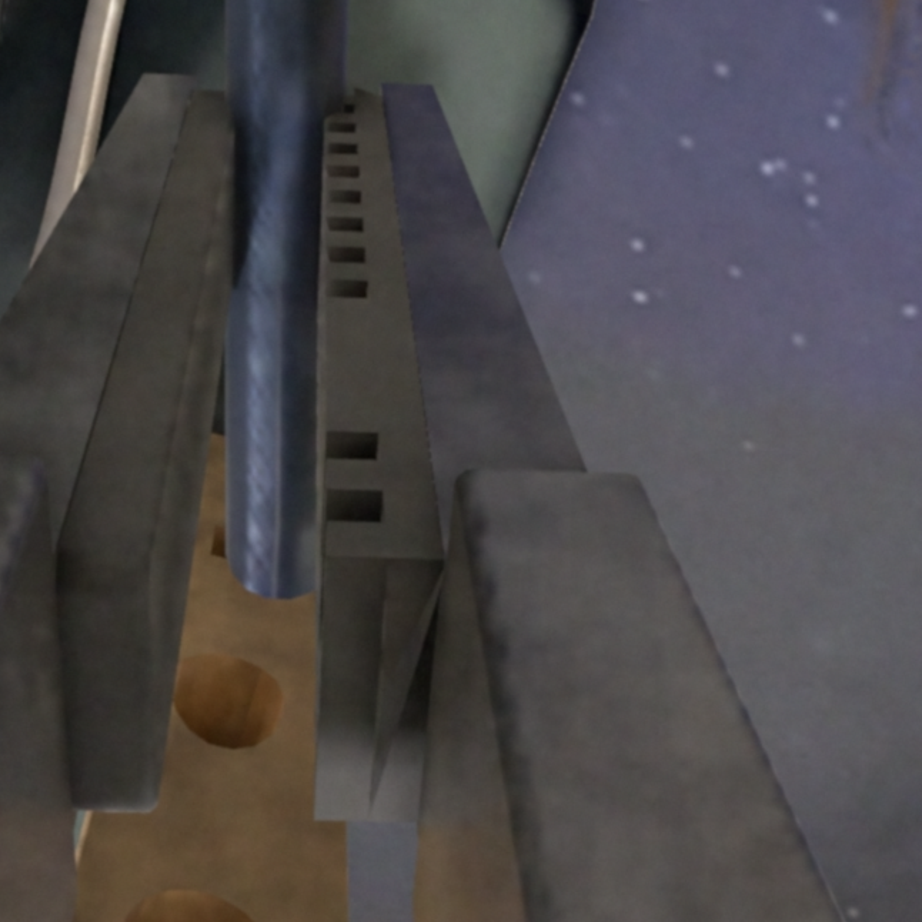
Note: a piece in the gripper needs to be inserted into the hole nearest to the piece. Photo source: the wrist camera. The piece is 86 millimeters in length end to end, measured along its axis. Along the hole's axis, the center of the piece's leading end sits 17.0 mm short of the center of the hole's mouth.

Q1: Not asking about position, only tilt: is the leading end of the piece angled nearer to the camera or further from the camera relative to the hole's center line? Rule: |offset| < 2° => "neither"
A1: Further
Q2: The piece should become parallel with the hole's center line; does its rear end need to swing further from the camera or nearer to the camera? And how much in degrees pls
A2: 3° further
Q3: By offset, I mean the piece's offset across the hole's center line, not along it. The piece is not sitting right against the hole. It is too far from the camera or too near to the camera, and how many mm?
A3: Too near to the camera, by 7.0 mm.
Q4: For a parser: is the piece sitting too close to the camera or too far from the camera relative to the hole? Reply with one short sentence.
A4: It is too close to the camera.
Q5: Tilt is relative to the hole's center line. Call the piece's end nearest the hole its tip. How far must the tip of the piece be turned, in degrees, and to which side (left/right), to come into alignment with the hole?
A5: 14 degrees, left
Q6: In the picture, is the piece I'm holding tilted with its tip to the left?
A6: No
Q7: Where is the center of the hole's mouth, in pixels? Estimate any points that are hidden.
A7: (226, 699)
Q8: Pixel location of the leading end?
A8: (281, 564)
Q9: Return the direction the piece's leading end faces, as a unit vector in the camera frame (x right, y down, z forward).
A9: [-0.03, 0.93, 0.37]
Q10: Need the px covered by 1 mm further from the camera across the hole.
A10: 6.5
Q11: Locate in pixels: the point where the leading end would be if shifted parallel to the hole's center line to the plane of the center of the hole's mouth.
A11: (224, 749)
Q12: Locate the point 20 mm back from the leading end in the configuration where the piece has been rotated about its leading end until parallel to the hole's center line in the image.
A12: (356, 320)
